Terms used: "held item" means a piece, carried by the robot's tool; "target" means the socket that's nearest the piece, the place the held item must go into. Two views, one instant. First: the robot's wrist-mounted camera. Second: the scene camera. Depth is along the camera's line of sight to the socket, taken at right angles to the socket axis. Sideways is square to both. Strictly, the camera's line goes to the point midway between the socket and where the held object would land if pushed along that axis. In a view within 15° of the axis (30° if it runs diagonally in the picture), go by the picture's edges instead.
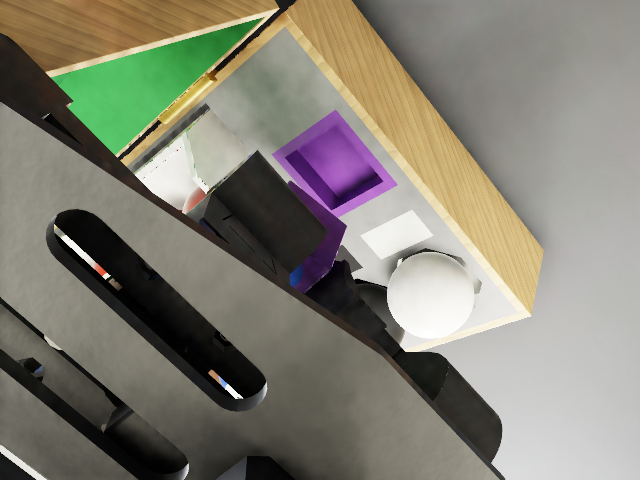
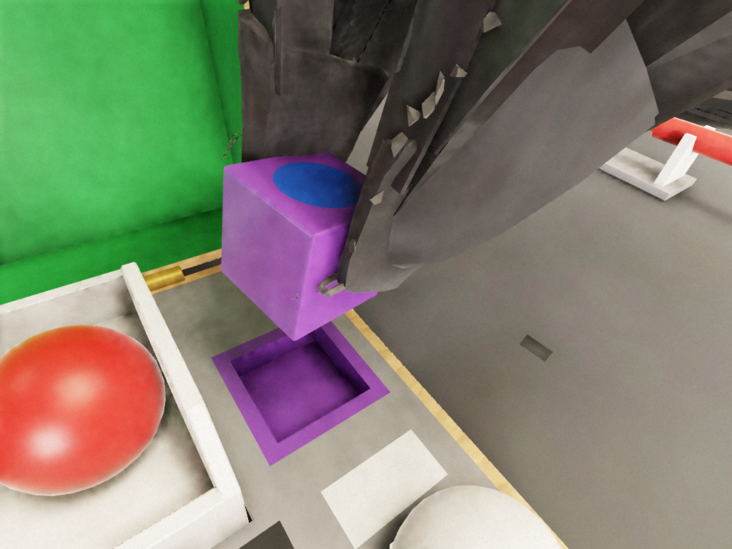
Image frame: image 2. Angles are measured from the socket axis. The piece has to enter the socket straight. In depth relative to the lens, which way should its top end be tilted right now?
Toward the lens
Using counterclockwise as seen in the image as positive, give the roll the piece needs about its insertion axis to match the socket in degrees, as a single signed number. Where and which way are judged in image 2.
-11
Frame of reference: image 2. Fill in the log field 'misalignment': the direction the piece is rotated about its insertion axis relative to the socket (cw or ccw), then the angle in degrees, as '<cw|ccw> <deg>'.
ccw 11
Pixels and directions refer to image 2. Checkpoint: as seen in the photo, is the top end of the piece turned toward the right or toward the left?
right
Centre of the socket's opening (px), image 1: [333, 169]
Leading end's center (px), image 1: [298, 223]
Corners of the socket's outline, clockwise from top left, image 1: [284, 156], [335, 123], [384, 182], [331, 211]
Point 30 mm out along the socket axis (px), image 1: [298, 221]
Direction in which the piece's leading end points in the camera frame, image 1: [0.25, -0.57, 0.79]
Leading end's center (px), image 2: [301, 284]
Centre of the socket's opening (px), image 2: [300, 374]
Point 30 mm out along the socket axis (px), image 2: [299, 287]
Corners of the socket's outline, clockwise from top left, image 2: [230, 359], [318, 321], [371, 390], [276, 443]
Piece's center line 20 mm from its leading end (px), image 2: [317, 194]
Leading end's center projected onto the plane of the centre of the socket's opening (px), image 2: [301, 374]
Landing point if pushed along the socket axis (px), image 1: [334, 169]
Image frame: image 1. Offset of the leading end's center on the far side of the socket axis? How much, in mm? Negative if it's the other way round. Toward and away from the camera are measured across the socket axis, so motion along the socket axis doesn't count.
0
